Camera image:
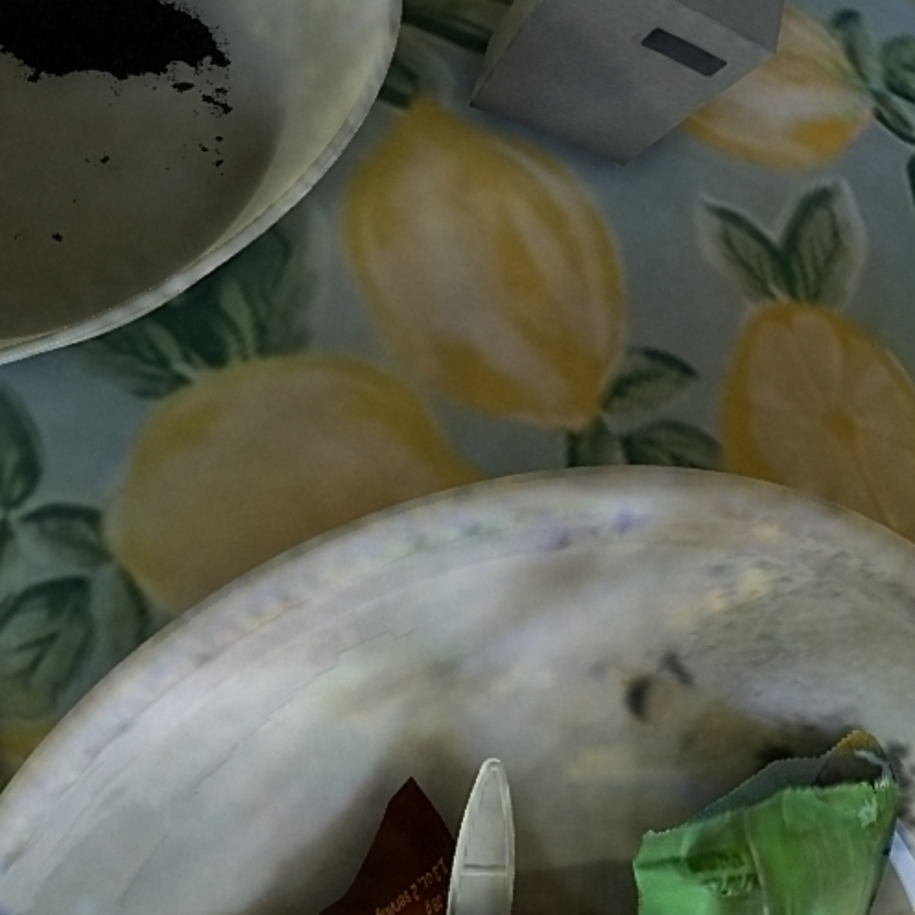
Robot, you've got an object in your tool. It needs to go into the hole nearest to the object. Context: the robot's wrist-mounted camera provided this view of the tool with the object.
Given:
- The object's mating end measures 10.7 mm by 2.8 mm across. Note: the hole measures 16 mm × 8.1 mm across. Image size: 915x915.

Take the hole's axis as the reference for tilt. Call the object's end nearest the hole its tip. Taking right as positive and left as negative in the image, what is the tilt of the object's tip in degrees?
-11°
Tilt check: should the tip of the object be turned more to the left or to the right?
right
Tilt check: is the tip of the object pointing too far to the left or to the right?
left
